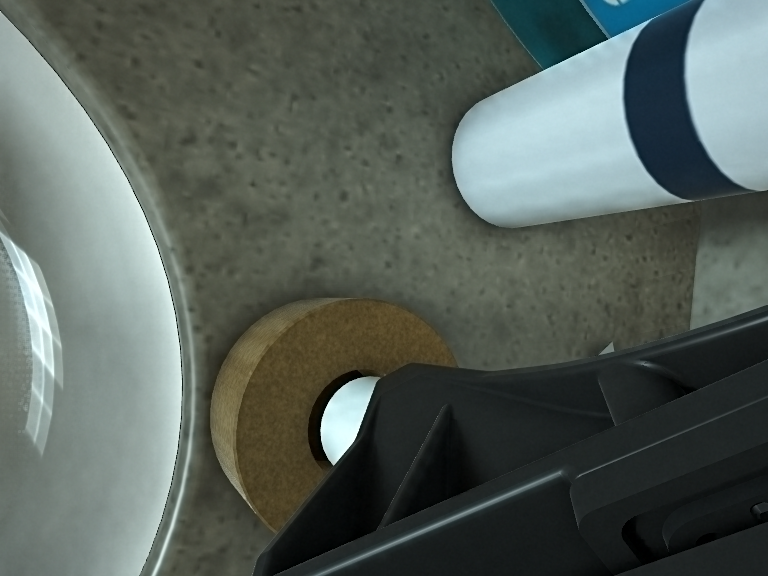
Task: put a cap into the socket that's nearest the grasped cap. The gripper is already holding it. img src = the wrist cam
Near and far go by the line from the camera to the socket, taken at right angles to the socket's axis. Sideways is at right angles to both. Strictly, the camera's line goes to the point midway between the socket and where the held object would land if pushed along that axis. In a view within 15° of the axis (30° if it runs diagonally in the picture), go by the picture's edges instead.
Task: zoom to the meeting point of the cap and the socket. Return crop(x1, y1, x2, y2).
crop(190, 310, 410, 530)
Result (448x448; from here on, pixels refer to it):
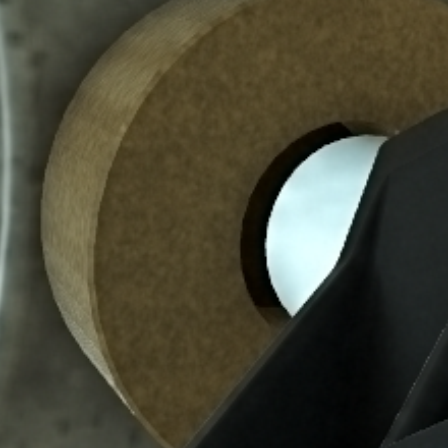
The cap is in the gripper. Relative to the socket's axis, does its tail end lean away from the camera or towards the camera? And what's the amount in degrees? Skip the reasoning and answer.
4° away
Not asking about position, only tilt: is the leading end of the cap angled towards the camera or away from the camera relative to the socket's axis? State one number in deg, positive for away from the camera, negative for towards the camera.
-4
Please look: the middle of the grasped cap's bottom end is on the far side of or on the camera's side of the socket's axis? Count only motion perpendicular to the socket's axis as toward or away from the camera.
Camera's side
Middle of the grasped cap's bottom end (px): [352, 233]
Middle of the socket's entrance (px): [349, 236]
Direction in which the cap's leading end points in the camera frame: [-0.51, -0.02, 0.86]
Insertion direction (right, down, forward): [-0.45, 0.01, 0.90]
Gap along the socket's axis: 2 mm
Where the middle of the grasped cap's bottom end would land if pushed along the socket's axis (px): [347, 231]
